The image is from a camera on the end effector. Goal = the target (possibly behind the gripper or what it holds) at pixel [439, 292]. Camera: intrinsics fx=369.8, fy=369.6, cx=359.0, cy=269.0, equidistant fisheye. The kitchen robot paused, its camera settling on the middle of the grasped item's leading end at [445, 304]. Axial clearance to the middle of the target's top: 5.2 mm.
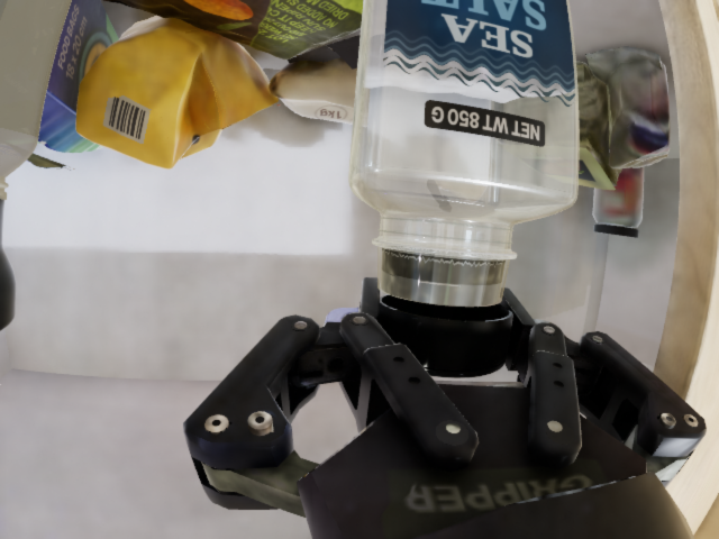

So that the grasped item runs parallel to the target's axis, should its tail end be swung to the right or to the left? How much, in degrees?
Left, 0.4°
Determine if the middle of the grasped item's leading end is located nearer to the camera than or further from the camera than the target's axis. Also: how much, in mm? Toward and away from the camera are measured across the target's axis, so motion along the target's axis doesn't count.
Hard to tell from this view: somewhere between 2 mm nearer and 9 mm further. A closer look or another angle would help.
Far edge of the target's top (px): [441, 282]
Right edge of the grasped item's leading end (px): [512, 311]
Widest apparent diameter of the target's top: 125 px
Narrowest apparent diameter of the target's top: 22 px
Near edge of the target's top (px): [437, 305]
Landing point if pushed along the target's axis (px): [447, 291]
